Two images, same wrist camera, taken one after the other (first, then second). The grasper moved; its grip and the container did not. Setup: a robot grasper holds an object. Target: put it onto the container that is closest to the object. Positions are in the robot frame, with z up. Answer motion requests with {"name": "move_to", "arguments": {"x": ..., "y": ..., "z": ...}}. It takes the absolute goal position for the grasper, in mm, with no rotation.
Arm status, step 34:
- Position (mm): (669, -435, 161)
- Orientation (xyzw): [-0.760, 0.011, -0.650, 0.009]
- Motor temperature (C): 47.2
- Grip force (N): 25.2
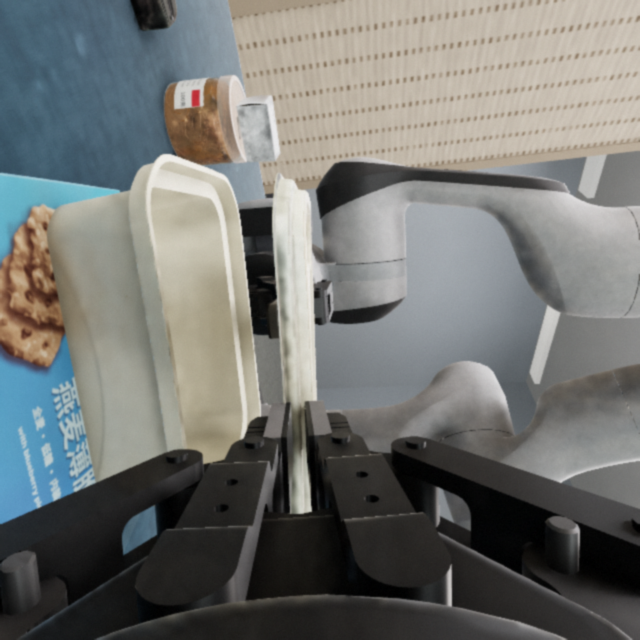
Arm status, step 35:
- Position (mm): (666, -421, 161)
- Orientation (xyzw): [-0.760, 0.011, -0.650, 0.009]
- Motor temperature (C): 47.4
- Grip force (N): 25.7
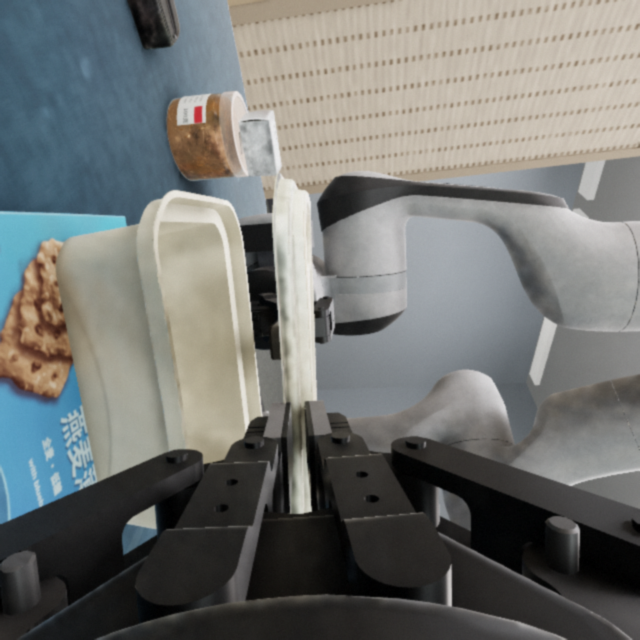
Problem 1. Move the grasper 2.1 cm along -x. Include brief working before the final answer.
Now at (666, -421, 161)
Move by (-21, 0, 0)
x: 666 - 21 = 645
y: -421 + 0 = -421
z: 161 + 0 = 161
=> {"name": "move_to", "arguments": {"x": 645, "y": -421, "z": 161}}
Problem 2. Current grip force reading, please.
25.7 N
